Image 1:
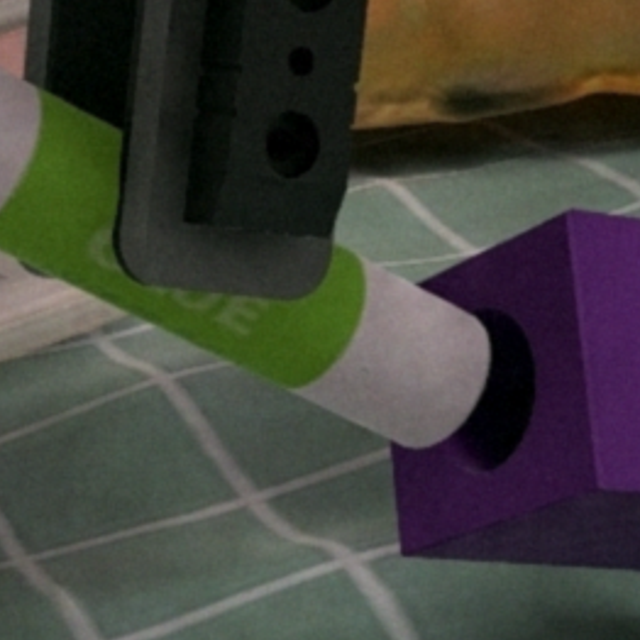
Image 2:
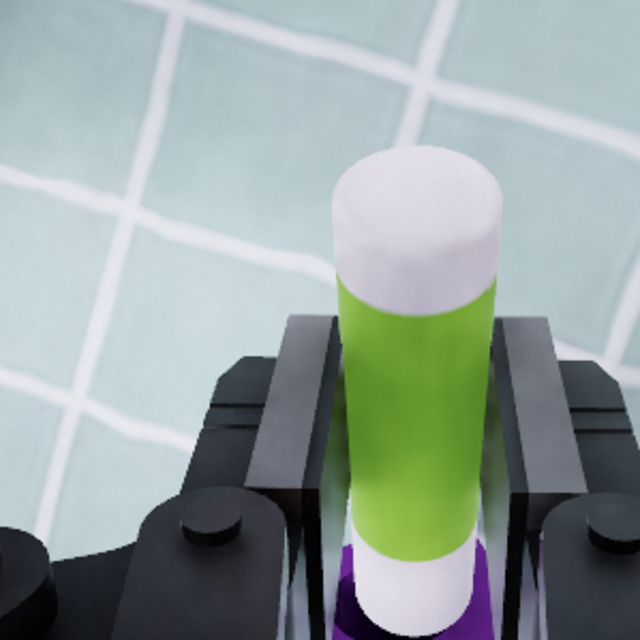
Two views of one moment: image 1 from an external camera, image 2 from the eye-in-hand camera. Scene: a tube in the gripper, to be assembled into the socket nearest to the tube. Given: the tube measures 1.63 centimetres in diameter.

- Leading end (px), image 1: (441,382)
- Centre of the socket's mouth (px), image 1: (481,390)
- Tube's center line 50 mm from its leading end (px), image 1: (84,202)
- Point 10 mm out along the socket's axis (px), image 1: (408,383)
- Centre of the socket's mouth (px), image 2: (392,603)
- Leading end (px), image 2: (413,587)
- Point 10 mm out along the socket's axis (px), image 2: (392,548)
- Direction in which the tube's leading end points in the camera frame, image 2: [0.04, 0.65, 0.75]
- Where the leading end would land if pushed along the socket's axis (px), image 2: (413,605)
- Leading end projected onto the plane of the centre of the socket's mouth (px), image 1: (465,384)

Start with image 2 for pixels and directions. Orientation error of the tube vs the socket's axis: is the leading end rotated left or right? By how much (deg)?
0 degrees

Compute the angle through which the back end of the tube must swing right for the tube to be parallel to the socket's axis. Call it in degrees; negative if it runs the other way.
0

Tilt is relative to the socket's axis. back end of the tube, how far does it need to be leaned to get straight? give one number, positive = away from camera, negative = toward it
+17°

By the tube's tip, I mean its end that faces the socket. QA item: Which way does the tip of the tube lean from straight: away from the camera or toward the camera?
The tip leans 17° away from the camera.

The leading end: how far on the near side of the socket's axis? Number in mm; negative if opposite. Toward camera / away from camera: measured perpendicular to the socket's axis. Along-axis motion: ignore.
0
